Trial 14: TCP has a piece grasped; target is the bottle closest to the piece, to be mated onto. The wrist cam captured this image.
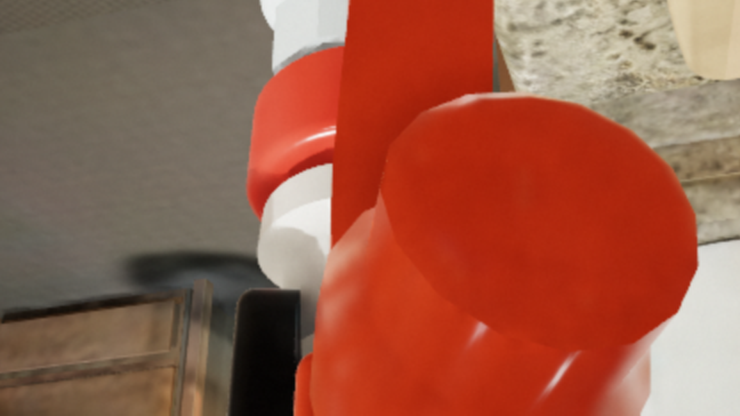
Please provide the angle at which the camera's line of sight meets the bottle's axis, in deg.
57.3
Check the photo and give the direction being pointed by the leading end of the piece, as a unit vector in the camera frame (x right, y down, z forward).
[-0.06, -0.73, 0.69]
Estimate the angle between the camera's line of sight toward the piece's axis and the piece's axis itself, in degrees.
48.3
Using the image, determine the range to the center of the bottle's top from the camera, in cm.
14.4 cm
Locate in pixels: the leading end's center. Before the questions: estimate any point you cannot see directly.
(364,123)
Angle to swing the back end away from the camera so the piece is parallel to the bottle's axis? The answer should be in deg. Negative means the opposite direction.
+11.4
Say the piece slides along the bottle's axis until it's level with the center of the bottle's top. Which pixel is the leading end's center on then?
(364,94)
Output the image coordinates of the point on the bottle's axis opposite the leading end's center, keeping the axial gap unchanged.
(362,114)
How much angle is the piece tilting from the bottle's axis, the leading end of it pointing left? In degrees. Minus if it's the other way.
-0.2
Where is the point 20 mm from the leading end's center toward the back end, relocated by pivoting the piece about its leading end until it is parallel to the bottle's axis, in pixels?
(365,247)
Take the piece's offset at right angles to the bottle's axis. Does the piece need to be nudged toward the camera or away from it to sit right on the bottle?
Toward it
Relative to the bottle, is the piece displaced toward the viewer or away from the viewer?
Away from the viewer
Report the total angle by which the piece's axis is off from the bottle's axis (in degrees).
11.4
